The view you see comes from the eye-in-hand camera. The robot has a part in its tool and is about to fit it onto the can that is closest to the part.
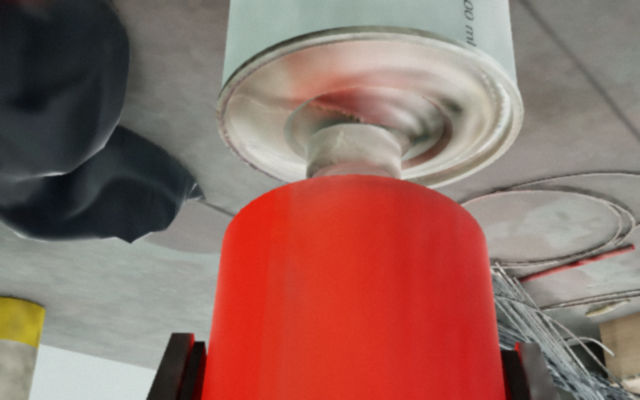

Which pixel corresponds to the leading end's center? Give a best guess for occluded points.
[353, 261]

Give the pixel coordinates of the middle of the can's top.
[353, 184]

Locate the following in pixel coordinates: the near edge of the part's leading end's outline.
[354, 174]

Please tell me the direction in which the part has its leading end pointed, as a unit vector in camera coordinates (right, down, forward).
[0.04, -0.78, 0.63]

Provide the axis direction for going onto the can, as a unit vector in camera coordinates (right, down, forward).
[0.03, -0.90, 0.44]

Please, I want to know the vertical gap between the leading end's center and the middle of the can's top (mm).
20.4 mm

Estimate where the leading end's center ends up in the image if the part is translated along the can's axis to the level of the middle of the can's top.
[354, 176]

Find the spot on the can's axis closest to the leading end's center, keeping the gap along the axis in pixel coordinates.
[352, 267]

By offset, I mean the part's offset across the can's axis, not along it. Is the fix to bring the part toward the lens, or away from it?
Away from the lens, 3.9 mm.

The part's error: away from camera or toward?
Toward the camera.

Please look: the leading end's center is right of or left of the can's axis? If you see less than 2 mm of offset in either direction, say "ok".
ok

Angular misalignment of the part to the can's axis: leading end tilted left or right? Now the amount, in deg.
Right, 0.2 degrees

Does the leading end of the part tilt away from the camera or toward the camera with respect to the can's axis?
Away
